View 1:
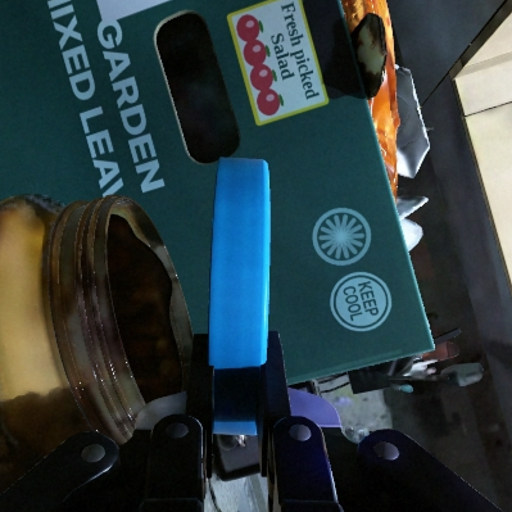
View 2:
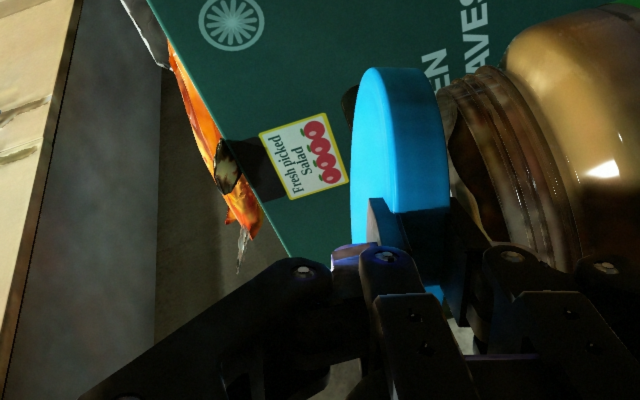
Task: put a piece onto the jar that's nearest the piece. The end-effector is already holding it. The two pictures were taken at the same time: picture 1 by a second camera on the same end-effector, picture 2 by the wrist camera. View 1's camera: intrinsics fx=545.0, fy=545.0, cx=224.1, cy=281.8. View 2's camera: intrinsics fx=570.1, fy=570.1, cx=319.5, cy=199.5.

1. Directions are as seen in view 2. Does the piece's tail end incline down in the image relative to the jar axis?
no
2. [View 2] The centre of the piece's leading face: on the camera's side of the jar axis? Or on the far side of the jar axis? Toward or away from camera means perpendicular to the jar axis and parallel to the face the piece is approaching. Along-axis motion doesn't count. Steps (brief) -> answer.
View 2: leading end at [411, 204], jar at [473, 209]
View 1: leading end at [216, 294], jar at [159, 315]
Let g be the gap along the axis, d the offset away from view 2's camera, and s the offset downward in view 2
s ≈ -7.6 mm
In view 2 it looks 19.8 mm out along the axis: 0.99 g + 0.15 d = 19.8
In view 1 it looks -2.0 mm across the axis (down is positive): -0.83 d - 0.56 s = -2.0
Solving: g = 18.9 mm, d = 7.5 mm
Answer: far side
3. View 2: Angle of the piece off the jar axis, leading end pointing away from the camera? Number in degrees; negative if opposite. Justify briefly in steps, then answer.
If it were straight, the piece would be seen about 87° from end-on
It's seen about 77° from end-on
Its tail end leans 87 - 77 = 10° towards the camera, so its leading end points away from the camera
Answer: +10
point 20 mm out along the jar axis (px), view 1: [216, 300]
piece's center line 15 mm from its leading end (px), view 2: [369, 205]
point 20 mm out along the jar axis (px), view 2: [416, 226]
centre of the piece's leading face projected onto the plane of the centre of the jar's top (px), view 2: [463, 189]
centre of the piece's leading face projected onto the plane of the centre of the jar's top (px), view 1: [166, 308]
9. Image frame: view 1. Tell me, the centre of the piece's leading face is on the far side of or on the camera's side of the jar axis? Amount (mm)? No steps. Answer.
far side, 10.6 mm
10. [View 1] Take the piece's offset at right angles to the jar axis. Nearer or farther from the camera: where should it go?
nearer
